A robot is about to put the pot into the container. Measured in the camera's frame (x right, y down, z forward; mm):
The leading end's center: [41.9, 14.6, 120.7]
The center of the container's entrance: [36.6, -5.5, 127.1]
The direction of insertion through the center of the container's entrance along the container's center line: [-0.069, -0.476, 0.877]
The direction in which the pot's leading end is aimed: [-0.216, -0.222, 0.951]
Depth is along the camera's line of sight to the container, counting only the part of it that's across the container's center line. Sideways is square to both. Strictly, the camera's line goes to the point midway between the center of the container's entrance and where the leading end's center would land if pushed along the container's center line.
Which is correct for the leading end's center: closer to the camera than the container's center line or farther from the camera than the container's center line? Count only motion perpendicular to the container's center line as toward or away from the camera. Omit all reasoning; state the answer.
Farther
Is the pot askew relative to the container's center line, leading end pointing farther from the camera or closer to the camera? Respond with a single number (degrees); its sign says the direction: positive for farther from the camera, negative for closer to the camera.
+7.1
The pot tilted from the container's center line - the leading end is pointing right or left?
Left
